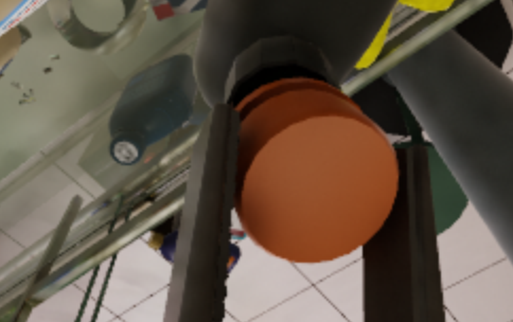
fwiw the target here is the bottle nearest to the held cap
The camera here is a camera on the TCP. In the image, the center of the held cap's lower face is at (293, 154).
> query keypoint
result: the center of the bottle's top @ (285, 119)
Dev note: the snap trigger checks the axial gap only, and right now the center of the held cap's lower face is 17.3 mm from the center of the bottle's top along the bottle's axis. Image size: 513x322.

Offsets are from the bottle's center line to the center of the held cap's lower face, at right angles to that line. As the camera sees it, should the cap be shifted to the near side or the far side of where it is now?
the near side
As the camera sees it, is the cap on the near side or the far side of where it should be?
the far side
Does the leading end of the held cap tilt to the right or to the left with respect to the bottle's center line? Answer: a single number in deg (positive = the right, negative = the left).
-10.9
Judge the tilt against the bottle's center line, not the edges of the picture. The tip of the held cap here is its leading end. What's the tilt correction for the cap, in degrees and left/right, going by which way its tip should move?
10.9° right
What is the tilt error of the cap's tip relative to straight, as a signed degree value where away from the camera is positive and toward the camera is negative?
+6.8°
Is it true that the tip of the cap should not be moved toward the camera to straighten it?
No
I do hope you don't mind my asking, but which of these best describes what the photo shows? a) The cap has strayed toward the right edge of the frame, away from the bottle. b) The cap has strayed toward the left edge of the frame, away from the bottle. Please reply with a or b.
a
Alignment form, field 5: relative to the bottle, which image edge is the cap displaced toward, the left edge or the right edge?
Right edge
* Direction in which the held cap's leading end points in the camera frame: [-0.22, -0.40, 0.89]
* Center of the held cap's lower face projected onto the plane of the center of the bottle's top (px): (289, 128)
